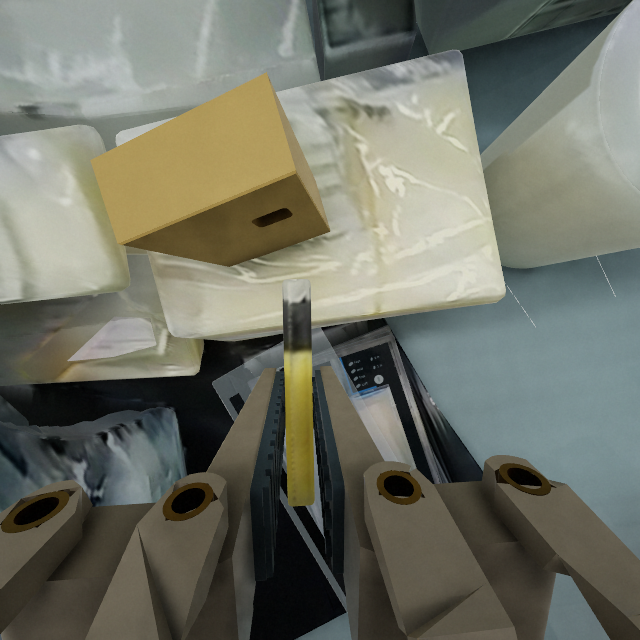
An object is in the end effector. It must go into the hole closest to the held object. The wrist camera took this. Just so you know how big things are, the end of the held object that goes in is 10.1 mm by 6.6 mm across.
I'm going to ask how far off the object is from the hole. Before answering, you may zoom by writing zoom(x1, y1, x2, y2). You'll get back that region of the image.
zoom(170, 140, 420, 390)
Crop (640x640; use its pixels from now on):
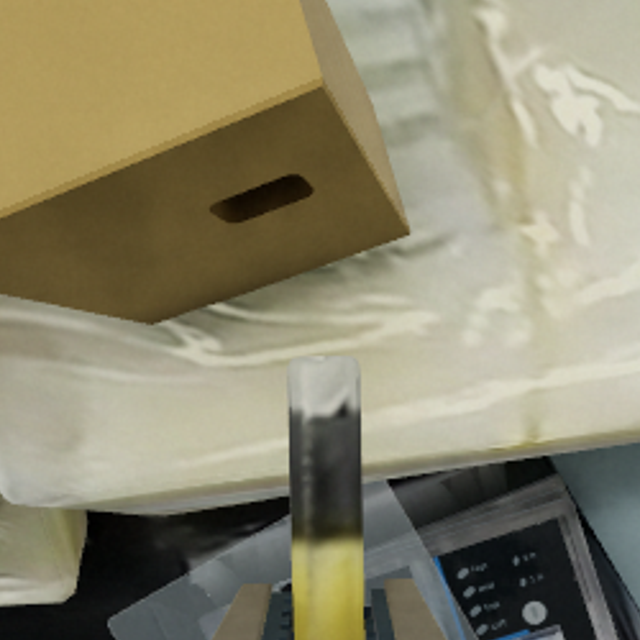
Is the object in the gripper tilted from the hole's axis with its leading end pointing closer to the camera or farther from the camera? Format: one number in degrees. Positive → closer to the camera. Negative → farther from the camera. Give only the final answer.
3
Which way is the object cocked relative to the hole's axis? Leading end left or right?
right
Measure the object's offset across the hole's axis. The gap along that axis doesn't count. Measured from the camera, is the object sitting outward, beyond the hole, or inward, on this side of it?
Outward
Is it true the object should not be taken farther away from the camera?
Yes
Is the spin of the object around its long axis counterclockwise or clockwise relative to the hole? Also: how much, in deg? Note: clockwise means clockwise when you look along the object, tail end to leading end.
14° clockwise
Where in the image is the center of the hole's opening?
(262, 200)
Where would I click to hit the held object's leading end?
(323, 357)
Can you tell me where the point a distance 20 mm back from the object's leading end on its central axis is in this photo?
(327, 500)
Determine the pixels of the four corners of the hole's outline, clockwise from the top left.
(202, 207), (297, 170), (318, 193), (232, 226)
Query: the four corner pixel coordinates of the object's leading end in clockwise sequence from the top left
(286, 355), (360, 354), (358, 358), (289, 359)
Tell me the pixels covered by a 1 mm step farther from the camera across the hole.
2.8
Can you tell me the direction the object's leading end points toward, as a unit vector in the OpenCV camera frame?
[-0.02, -1.00, -0.07]
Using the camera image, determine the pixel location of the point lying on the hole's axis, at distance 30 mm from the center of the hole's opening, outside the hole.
(328, 416)
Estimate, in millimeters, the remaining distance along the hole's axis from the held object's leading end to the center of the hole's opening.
21.8 mm
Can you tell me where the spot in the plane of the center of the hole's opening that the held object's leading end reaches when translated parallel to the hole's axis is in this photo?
(277, 204)
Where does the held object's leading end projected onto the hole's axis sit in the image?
(310, 357)
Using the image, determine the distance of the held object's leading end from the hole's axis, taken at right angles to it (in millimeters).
3.4
